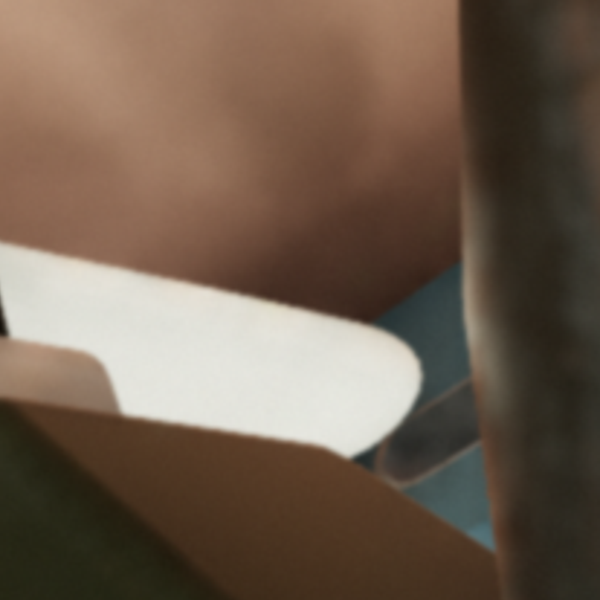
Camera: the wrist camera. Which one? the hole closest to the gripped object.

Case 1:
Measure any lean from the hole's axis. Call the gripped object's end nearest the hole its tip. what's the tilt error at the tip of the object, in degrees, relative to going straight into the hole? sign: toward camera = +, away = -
-8°

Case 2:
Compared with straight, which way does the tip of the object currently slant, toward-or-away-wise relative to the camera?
Away from the camera

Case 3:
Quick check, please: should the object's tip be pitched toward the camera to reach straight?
Yes

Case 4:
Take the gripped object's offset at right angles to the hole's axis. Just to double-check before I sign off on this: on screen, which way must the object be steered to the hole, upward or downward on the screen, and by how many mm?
Upward, 5 mm

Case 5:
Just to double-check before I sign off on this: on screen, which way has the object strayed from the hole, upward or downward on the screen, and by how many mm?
Downward, 5 mm

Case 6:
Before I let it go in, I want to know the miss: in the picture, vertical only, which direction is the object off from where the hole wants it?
Down

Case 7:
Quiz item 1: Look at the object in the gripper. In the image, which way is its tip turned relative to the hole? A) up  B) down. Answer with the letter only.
A

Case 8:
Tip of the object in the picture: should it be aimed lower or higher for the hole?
lower
